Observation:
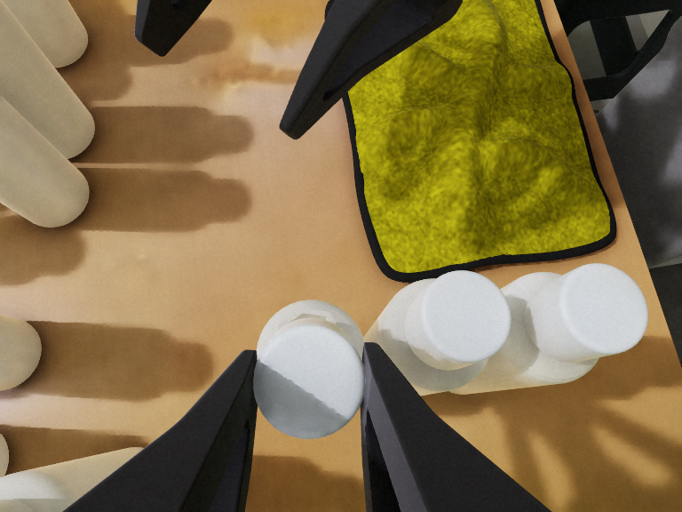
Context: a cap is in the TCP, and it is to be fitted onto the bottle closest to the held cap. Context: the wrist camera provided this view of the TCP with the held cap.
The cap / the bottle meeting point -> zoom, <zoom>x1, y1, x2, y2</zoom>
<zoom>220, 260, 410, 450</zoom>
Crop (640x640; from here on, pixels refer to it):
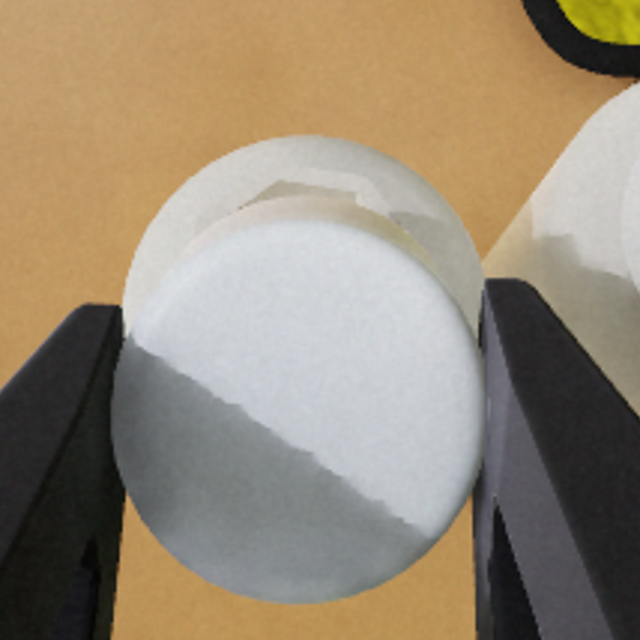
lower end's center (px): (304, 357)
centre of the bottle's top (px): (303, 281)
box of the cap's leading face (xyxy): [142, 195, 463, 520]
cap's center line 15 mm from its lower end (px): (302, 392)

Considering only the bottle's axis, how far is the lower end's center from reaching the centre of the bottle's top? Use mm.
Unclear when looking along the axis: roughly 0 to 11 mm. A look from the side would help.
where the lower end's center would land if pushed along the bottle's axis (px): (304, 359)
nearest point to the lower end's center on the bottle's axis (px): (302, 277)

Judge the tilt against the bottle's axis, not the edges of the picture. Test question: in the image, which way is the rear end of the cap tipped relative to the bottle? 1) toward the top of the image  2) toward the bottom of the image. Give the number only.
2

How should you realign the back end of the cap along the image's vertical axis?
Tilt it up

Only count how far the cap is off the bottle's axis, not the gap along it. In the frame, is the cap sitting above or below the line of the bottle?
Below
